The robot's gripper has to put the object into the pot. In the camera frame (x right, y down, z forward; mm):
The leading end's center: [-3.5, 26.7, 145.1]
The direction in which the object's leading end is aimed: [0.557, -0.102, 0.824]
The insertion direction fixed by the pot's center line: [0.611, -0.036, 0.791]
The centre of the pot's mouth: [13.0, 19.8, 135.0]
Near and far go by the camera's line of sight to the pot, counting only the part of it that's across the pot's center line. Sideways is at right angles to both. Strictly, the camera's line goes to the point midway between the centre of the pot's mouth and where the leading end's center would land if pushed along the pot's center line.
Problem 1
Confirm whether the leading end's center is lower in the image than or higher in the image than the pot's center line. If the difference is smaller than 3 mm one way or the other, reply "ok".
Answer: ok

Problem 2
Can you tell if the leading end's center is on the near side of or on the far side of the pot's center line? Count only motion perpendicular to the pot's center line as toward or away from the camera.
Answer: far side

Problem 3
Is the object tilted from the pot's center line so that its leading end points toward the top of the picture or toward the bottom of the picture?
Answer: up

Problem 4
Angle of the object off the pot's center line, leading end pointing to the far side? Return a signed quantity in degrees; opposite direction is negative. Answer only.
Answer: 2
